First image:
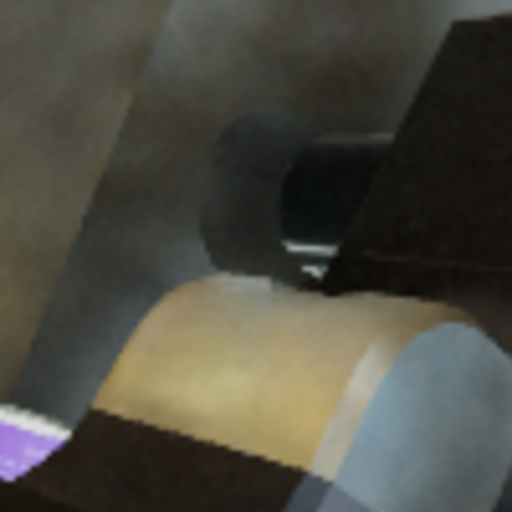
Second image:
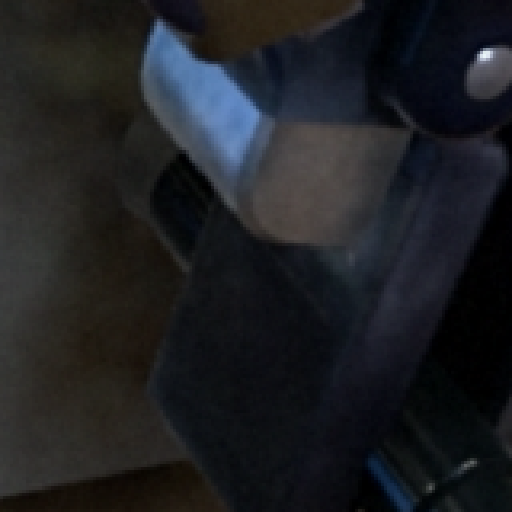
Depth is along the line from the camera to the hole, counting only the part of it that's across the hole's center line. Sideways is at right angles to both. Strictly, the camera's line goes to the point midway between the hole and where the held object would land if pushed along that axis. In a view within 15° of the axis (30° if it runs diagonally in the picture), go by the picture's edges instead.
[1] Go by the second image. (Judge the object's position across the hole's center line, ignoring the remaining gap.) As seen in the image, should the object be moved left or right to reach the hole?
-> Right

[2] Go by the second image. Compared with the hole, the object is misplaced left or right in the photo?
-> Left
